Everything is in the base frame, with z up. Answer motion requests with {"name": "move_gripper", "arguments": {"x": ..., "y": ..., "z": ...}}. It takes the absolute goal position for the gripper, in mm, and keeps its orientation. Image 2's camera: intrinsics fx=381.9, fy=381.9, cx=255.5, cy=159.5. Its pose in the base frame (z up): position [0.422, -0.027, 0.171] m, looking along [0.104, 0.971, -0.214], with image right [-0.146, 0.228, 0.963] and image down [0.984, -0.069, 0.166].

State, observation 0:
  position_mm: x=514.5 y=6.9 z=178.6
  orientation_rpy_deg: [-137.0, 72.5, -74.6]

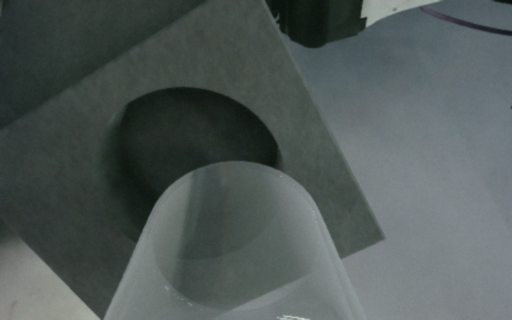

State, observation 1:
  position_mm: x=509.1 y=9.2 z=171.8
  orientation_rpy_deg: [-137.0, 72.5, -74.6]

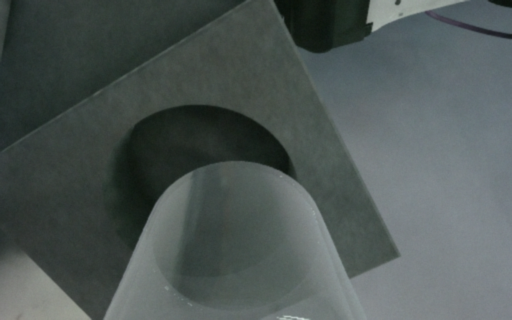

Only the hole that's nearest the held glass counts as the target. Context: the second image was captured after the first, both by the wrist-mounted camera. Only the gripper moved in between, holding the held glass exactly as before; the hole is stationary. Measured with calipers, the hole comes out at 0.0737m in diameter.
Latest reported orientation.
[-137.0, 72.5, -74.6]
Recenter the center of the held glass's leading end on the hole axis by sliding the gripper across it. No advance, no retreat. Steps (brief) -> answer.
Now at x=509.1 y=9.2 z=171.8
Move by x=-13.8 y=-8.6 z=-13.2
x: 509.1 - 13.8 = 495.3
y: 9.2 - 8.6 = 0.6
z: 171.8 - 13.2 = 158.6
Answer: {"name": "move_gripper", "arguments": {"x": 495.3, "y": 0.6, "z": 158.6}}
